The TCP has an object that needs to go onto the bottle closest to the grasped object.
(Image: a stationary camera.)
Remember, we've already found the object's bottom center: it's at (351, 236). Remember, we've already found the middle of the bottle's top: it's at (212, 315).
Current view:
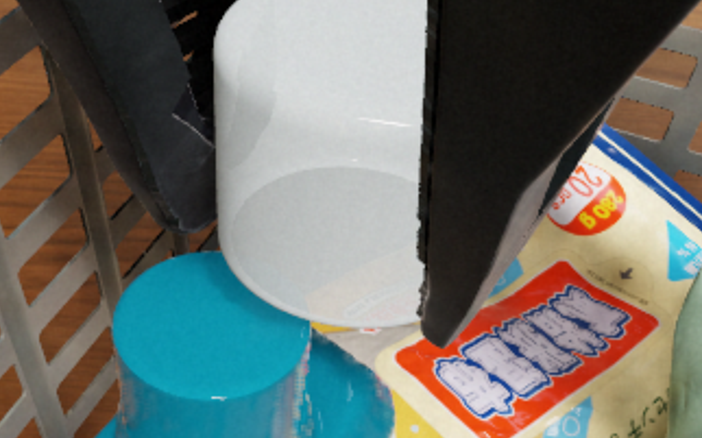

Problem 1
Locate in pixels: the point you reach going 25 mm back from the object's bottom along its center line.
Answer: (375, 48)
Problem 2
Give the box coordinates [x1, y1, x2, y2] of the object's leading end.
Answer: [217, 159, 486, 332]
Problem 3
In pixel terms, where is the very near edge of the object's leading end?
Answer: (354, 331)
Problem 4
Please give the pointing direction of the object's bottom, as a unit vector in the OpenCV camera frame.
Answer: [-0.03, 0.70, 0.71]
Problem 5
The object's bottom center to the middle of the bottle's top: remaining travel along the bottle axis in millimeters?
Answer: 10.6 mm
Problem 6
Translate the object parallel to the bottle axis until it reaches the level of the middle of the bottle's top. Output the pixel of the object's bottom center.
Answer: (343, 295)
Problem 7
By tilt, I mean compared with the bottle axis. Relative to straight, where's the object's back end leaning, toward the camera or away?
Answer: It's leaning away from the camera.
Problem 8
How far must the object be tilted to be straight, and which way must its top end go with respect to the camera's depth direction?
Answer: 4 degrees, top end toward the camera
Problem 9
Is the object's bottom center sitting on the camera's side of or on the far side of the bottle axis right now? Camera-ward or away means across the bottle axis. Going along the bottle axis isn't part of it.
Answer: Far side
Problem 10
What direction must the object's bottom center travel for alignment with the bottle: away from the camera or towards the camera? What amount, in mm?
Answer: Towards, 4.9 mm
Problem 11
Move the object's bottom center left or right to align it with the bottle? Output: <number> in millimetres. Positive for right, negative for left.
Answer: -17.0
